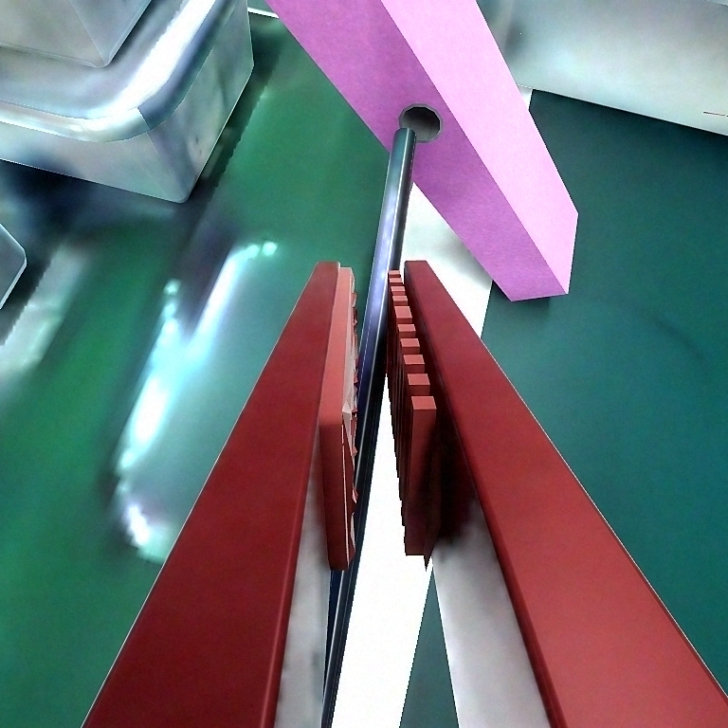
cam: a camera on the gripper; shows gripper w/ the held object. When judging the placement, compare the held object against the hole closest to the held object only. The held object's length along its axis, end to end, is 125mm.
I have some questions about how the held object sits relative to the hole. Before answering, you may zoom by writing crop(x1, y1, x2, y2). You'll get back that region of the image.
crop(340, 90, 510, 260)
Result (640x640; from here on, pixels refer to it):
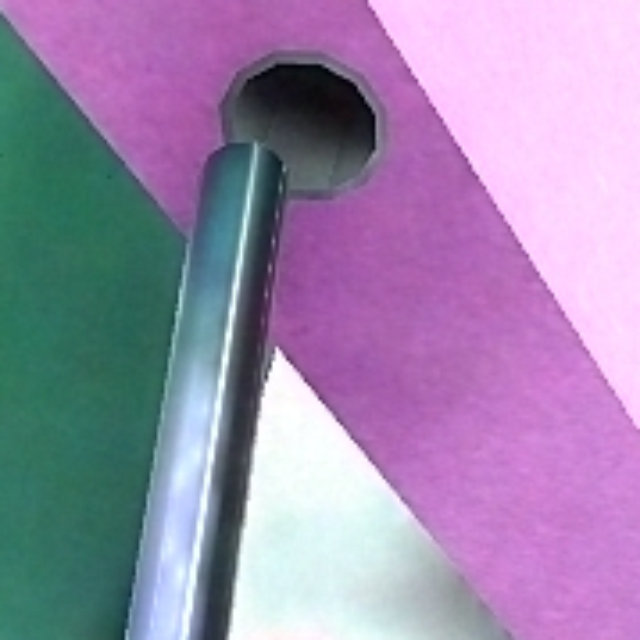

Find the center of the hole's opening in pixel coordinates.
(303, 129)

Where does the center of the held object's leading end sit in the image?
(246, 166)

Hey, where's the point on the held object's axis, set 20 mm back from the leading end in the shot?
(208, 426)

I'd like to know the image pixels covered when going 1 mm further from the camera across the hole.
13.9

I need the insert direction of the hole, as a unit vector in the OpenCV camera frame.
[0.26, -0.92, 0.31]

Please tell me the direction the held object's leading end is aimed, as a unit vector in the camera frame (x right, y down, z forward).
[0.14, -0.93, 0.33]

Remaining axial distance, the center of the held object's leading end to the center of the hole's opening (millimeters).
2.2 mm

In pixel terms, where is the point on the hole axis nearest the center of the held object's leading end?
(295, 155)

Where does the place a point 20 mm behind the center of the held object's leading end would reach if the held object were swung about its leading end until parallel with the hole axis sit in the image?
(168, 422)

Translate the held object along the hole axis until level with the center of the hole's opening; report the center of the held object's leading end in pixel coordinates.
(254, 140)

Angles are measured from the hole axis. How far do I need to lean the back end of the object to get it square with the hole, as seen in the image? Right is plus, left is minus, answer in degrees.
-7°

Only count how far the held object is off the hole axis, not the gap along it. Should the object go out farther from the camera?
No

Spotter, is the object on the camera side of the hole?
No

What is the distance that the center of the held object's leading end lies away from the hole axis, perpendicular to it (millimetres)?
3.3
